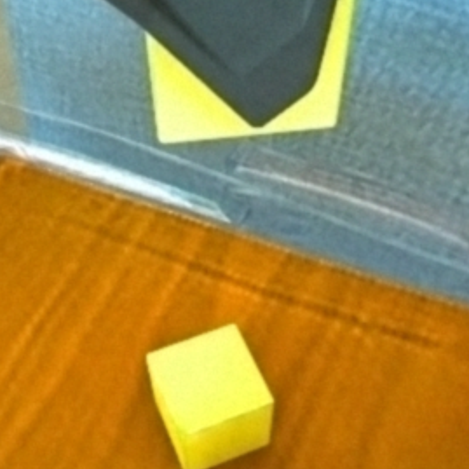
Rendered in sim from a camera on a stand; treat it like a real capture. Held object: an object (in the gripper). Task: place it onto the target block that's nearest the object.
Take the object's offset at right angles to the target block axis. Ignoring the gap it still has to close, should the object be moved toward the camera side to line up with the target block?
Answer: Yes

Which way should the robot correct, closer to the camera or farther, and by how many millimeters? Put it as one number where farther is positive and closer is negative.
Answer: -8 mm

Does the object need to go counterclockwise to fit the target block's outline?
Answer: Yes

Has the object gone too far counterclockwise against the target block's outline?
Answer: No

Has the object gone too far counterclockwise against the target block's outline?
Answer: No

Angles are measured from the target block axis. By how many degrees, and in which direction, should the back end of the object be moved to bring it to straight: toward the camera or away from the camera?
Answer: 4.3°, toward the camera

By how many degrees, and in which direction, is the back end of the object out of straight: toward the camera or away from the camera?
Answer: 4.3°, away from the camera

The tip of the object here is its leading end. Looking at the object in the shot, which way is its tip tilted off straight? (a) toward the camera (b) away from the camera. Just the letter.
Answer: a

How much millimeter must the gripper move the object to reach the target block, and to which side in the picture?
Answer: 8 mm to the left

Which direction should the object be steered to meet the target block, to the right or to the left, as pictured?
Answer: It should be steered to the left.
